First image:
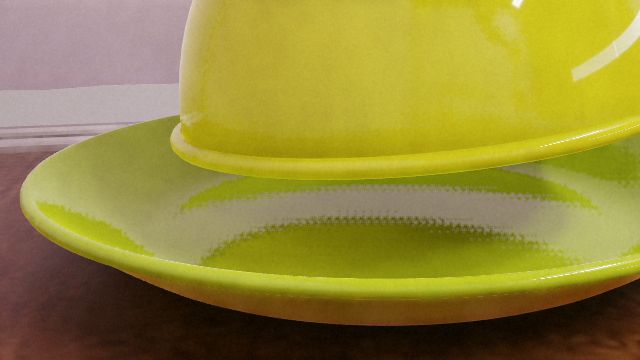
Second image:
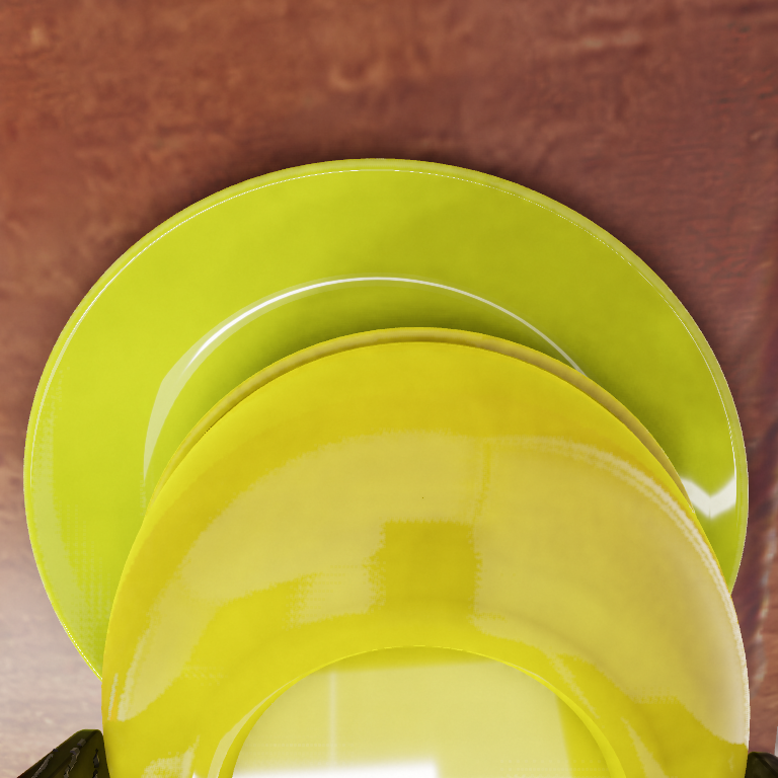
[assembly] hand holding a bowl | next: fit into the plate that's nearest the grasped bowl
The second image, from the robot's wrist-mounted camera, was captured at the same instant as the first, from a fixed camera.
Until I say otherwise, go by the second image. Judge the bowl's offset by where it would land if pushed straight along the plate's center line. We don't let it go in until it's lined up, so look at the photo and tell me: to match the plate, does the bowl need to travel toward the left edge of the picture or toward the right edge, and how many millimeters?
Toward the left edge, 9.0 mm

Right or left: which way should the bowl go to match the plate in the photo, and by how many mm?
Left, 9.0 mm

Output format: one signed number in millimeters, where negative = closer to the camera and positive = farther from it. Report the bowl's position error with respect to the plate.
9.3

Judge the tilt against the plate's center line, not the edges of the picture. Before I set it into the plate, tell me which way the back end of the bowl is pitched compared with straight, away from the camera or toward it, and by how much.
Toward the camera by 5°
